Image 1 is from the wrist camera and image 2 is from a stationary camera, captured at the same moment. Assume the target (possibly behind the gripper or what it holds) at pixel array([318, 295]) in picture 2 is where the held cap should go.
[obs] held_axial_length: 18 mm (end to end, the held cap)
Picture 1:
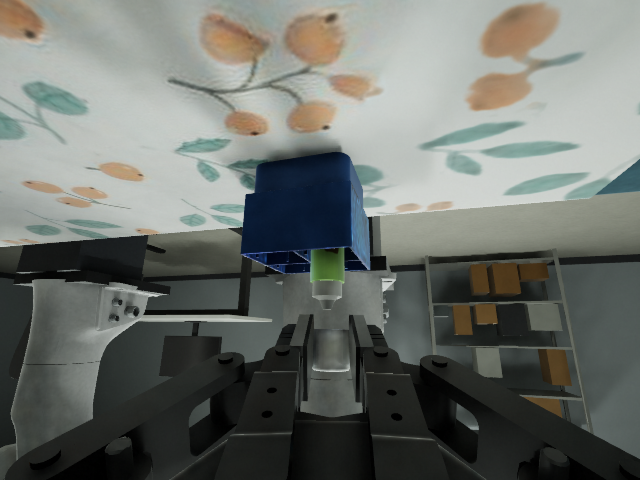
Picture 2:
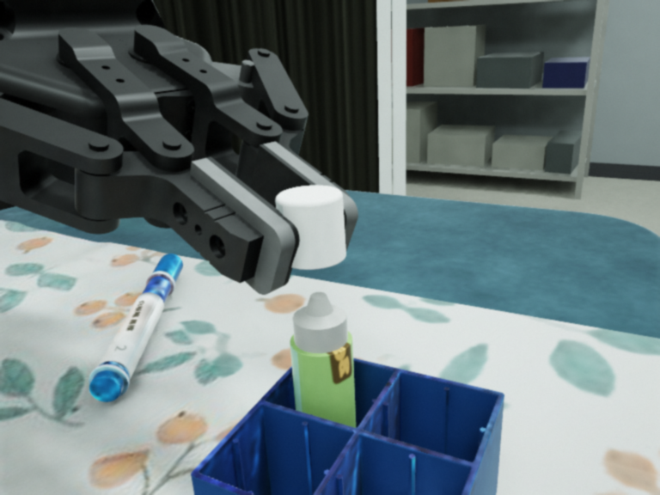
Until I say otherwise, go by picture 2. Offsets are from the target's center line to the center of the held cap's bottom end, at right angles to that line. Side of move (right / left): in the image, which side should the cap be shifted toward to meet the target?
Right
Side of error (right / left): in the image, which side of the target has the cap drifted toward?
Left
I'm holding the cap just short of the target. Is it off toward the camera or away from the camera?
It's off away from the camera.
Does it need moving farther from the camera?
No.
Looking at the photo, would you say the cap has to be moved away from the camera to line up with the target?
No
